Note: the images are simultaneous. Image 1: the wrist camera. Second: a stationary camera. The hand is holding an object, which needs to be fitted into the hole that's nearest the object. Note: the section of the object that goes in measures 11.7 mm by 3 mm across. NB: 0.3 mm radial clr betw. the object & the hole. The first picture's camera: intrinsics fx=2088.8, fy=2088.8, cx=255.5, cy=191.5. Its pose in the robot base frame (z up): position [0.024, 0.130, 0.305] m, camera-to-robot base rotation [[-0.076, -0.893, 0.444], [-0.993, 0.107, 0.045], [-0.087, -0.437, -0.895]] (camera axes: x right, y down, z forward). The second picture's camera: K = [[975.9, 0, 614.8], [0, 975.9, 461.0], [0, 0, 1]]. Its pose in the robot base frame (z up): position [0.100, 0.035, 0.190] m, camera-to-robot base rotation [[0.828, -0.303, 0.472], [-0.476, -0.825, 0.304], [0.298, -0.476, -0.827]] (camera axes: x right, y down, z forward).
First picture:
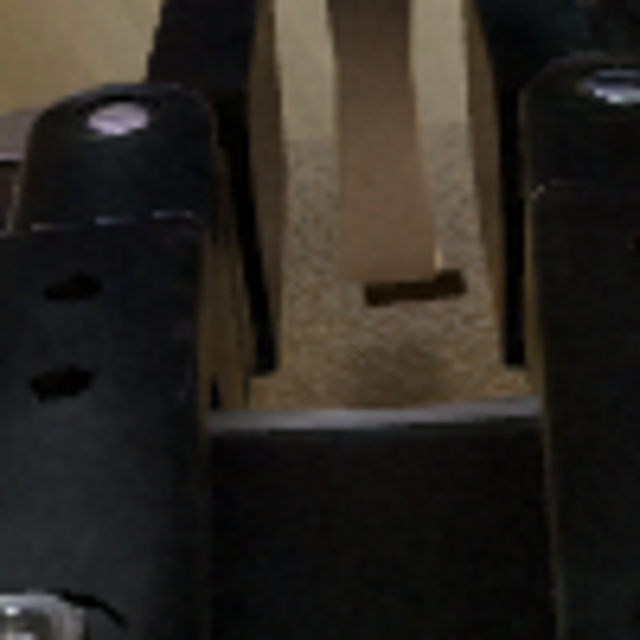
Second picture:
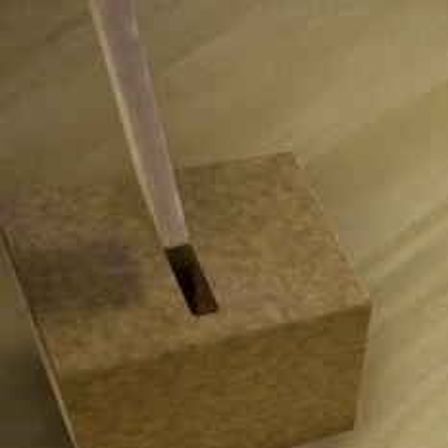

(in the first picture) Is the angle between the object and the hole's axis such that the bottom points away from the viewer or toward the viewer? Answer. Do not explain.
Away
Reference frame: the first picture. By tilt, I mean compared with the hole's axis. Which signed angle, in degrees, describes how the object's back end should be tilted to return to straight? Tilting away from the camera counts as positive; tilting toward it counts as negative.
+5°
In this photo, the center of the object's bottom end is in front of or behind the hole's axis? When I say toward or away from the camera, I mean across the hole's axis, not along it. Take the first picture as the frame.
In front
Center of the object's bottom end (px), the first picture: (389, 272)
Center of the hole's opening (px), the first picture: (413, 288)
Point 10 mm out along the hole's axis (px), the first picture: (412, 253)
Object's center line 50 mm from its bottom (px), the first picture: (376, 100)
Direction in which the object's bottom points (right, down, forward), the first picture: [0.08, 0.36, 0.93]
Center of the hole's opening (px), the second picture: (191, 279)
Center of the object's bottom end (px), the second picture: (166, 220)
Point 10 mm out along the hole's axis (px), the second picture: (186, 230)
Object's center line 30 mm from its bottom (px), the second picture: (115, 27)
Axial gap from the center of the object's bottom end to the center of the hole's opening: 9 mm
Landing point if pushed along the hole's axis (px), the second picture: (171, 265)
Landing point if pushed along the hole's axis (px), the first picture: (391, 303)
